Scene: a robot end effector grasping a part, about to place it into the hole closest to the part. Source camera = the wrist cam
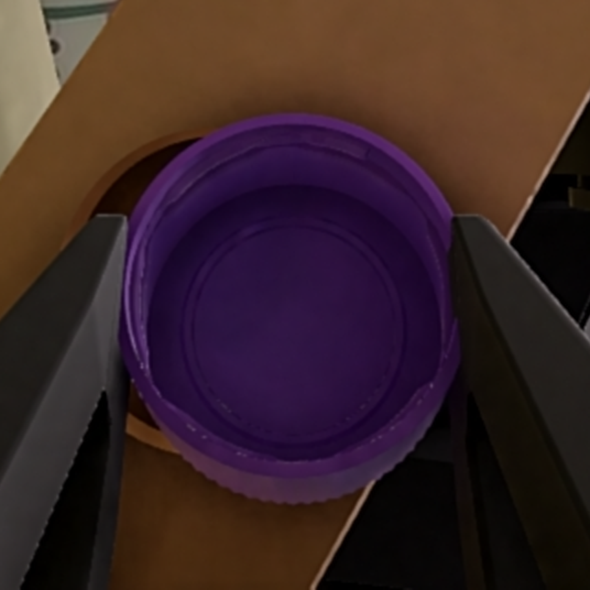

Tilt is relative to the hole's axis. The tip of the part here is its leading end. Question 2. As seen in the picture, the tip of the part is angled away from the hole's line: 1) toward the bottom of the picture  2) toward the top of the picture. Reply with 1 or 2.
1

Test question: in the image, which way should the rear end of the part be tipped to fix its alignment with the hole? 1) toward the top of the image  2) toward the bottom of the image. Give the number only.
2

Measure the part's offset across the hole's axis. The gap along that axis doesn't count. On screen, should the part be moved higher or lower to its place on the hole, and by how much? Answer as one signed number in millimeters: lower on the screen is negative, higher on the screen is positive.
+3.8 mm

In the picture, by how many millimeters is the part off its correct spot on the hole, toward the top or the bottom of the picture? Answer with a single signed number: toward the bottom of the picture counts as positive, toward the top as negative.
+3.8 mm

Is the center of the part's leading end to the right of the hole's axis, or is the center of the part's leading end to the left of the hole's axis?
right

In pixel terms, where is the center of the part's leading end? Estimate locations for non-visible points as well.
(293, 329)

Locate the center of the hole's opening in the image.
(210, 285)

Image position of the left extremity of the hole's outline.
(54, 285)

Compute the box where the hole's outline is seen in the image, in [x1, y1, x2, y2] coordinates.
[54, 128, 364, 455]

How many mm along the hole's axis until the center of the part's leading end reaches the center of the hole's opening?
Can't tell exactly when looking along the axis: probably 4 to 19 mm. A look from the side would help.

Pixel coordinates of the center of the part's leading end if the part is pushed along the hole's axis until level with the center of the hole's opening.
(293, 322)

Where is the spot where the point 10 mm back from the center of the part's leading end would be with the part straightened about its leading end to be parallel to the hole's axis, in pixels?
(294, 335)

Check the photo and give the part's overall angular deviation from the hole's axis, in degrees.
18
